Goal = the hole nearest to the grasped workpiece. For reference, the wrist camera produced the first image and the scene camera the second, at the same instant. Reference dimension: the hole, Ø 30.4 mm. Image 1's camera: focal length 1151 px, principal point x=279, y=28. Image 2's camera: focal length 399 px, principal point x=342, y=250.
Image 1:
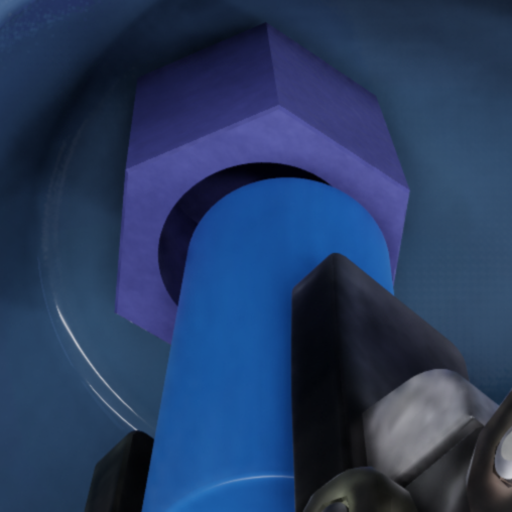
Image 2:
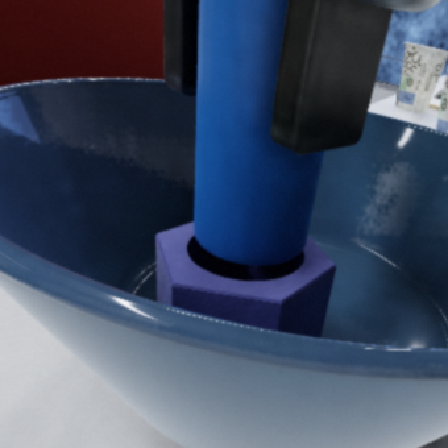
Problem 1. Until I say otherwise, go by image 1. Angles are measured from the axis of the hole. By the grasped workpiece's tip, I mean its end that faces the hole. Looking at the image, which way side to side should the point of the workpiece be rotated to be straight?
Left
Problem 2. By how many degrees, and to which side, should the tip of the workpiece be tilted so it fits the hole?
4.9° to the left
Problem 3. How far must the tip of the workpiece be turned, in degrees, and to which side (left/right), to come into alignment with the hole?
4.9 degrees, left
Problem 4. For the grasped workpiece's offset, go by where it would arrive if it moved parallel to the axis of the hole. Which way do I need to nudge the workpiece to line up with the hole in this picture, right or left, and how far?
Left, 4 mm
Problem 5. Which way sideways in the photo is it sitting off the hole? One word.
right
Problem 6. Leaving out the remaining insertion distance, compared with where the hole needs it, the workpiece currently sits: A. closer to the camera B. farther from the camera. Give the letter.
B
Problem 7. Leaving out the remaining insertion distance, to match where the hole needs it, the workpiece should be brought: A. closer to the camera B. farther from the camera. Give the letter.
A
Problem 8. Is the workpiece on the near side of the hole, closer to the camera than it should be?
No
